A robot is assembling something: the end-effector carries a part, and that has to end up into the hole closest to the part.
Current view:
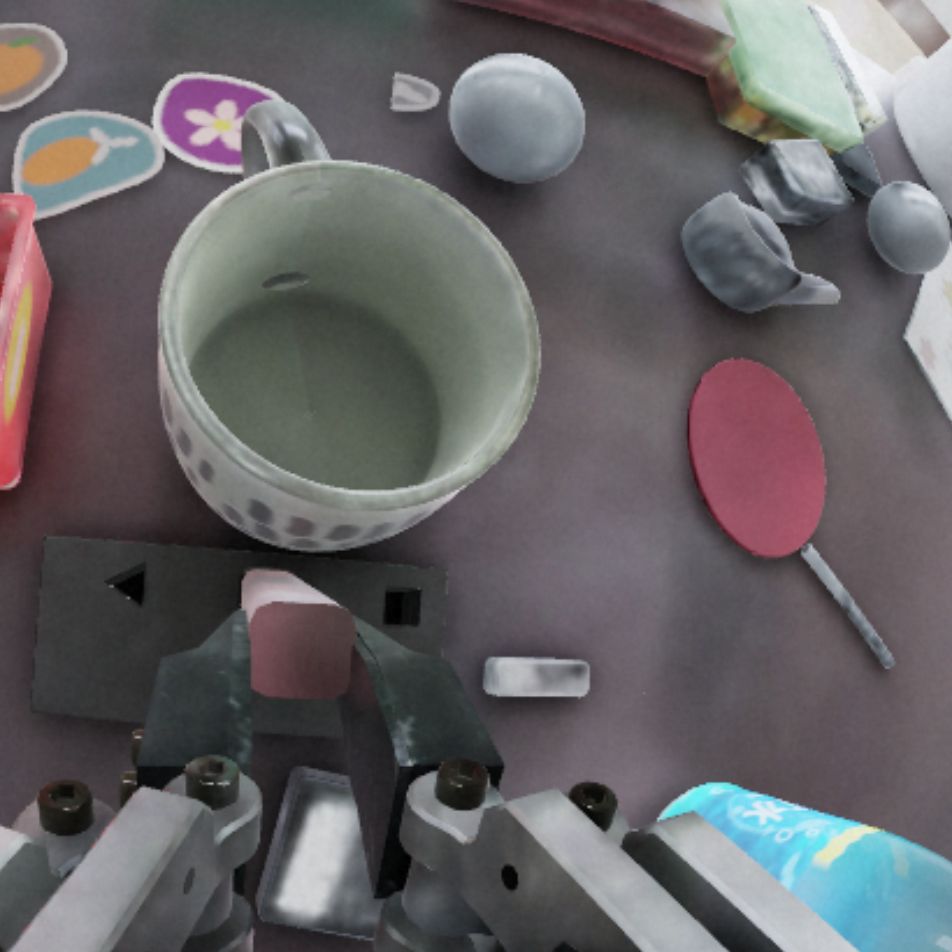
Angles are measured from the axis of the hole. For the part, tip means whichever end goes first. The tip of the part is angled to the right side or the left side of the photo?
It is angled to the right side.
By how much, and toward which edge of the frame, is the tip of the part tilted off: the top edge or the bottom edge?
7.1° toward the top edge
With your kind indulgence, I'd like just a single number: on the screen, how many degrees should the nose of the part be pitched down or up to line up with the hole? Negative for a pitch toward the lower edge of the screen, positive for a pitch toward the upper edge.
-7.1°
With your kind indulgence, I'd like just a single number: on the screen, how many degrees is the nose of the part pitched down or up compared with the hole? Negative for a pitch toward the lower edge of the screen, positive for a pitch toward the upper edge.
+7.1°
